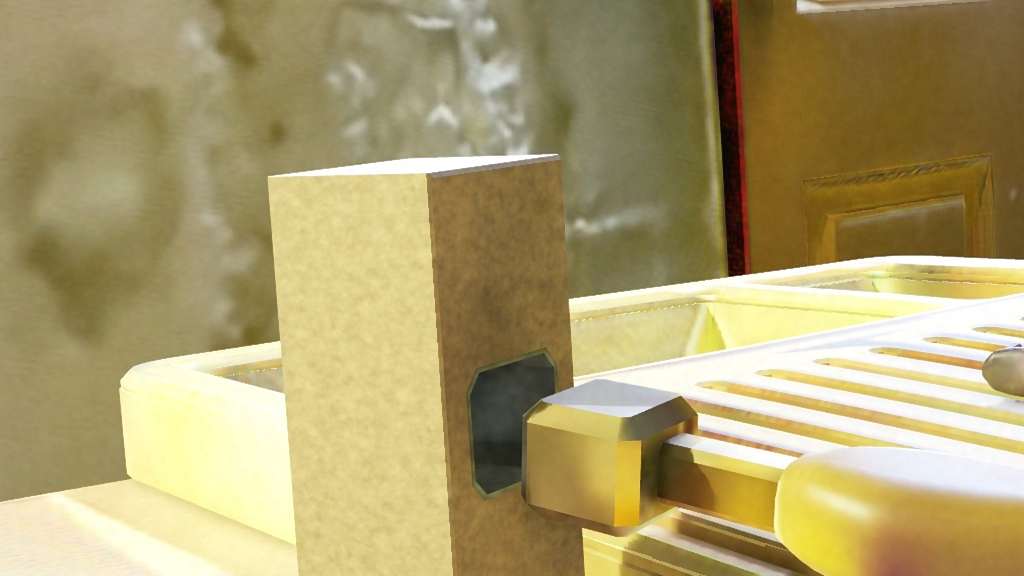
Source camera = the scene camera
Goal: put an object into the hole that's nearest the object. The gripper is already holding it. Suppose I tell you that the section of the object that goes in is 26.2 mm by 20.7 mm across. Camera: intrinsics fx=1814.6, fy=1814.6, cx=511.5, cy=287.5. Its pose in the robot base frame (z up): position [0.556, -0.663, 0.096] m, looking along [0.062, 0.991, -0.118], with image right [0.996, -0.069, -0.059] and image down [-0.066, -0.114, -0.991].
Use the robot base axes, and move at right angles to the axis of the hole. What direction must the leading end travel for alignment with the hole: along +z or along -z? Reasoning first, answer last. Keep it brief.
Move toward the bottom of the picture ≈ -3.1 mm, along [-0.14, -0.19, -0.97]
Move to the far side ≈ -0.3 mm, along [0.59, 0.77, -0.23]
z: -3.1 × -0.97 + -0.3 × -0.23 = 3.1 mm
Final answer: +z
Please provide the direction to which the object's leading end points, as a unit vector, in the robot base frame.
[-0.79, 0.61, 0.11]
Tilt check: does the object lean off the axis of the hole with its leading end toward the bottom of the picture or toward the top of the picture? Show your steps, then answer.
Leading end at (553, 442)
50 mm back along its center line: (817, 495)
If it were straight, that would be at (818, 462)
The difference has a component of 33.1 px toward the bottom of the picture
At about 6.3 px/mm, that's 33.1 / 6.3 = 5.3 mm
Its tail end leans asin(5.3 / 50) = 6° that way, so its leading end points toward the top of the picture
Final answer: Up
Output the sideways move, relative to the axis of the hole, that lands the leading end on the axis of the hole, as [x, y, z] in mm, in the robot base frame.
[0.3, 0.3, 3.1]
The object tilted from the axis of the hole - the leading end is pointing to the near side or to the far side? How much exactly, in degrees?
1 deg to the near side
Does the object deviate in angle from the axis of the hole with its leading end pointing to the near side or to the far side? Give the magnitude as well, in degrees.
1 deg to the near side
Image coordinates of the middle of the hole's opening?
(515, 422)
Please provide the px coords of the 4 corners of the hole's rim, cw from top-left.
(468, 375), (552, 350), (559, 465), (476, 499)
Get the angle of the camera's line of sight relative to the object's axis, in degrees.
59
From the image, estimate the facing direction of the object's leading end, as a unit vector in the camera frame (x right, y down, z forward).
[-0.83, -0.12, 0.54]
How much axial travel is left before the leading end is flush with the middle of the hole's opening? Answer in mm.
7.8 mm
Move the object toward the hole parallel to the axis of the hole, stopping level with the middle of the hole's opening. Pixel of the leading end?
(515, 439)
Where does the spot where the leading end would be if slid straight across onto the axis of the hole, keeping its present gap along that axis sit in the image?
(553, 424)
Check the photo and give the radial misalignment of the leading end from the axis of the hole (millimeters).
3.1
